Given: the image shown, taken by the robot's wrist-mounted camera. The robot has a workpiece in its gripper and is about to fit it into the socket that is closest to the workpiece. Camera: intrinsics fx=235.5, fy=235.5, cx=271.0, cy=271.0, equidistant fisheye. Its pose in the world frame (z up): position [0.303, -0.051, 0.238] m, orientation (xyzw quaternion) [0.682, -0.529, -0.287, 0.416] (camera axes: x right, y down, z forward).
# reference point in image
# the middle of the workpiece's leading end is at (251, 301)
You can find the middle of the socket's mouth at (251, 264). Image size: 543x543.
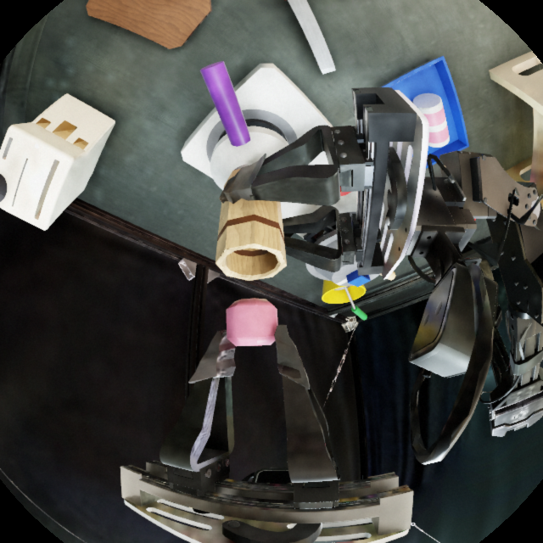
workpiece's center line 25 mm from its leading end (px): (253, 345)
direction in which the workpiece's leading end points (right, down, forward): [-0.05, -0.95, 0.31]
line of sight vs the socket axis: 59°
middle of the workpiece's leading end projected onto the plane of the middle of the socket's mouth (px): (251, 262)
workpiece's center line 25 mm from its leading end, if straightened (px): (252, 344)
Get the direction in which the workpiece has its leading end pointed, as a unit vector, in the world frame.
[0.19, 0.06, -0.98]
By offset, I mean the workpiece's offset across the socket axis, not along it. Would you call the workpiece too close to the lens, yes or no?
Yes
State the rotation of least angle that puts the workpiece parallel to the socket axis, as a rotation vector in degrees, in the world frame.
[-4, 11, 0]
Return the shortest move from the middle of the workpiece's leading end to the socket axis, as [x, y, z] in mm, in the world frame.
[-2.8, -0.6, 0.0]
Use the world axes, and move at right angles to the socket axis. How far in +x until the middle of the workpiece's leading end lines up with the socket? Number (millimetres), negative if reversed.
-2.8
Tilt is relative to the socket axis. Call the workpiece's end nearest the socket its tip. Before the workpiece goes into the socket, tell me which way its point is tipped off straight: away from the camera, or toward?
Toward
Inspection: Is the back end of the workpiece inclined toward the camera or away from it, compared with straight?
The back end is inclined 11° away from the camera.
